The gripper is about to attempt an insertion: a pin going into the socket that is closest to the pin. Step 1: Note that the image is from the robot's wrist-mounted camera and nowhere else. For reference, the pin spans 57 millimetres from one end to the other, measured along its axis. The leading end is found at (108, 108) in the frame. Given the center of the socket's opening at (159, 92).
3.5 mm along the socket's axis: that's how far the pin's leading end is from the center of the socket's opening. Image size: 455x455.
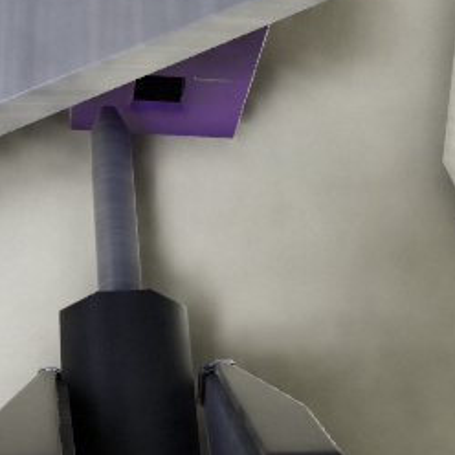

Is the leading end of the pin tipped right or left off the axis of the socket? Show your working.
Leading end at (108, 108)
30 mm back along its center line: (122, 324)
If it were straight, that would be at (96, 335)
The difference has a component of 25.5 px right
At about 8.85 px/mm, that's 25.5 / 8.85 = 2.9 mm
Its tail end leans asin(2.9 / 30) = 6° that way, so its leading end points left
Answer: left
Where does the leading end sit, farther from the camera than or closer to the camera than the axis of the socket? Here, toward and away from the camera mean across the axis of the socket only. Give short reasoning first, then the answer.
Leading end at (108, 108), socket at (159, 92)
Gap along the axis ≈ 3.5 mm
Pushed straight in, it lands at (109, 84)
Its miss has a component of 6.4 px closer to the camera
Scale that way ≈ 4.51 px/mm
Offset = 6.4 / 4.51 = 1.4 mm
Answer: closer
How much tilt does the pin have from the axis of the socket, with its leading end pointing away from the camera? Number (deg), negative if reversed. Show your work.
If it were straight, the pin would be seen about 58° from end-on
It's seen about 52° from end-on
Its tail end leans 58 - 52 = 6° closer to the camera, so its leading end points farther from the camera
Answer: 6
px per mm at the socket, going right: 8.0
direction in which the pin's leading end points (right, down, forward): [-0.03, -0.90, 0.44]
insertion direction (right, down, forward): [0.06, -0.94, 0.34]
